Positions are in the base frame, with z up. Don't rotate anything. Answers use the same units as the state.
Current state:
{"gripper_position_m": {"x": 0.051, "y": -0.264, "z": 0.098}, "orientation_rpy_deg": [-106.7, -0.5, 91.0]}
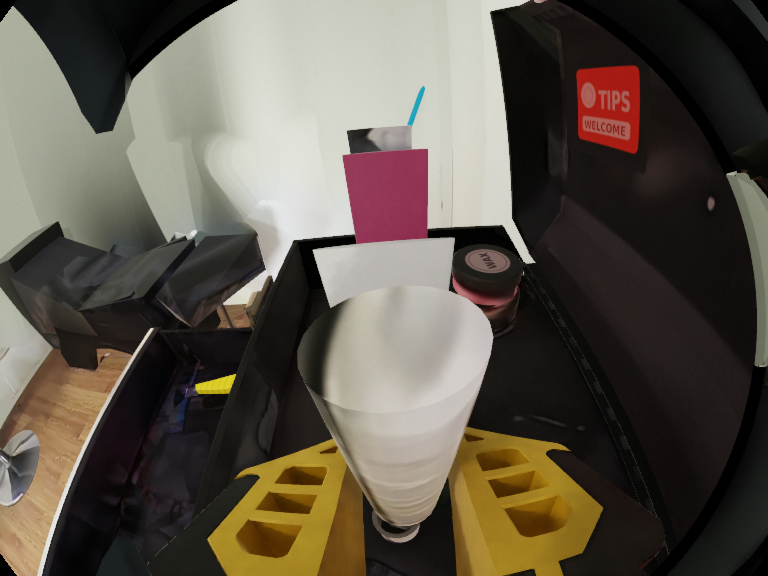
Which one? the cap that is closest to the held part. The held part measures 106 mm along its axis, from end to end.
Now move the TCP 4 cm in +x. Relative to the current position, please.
{"x": 0.040, "y": 0.000, "z": 0.000}
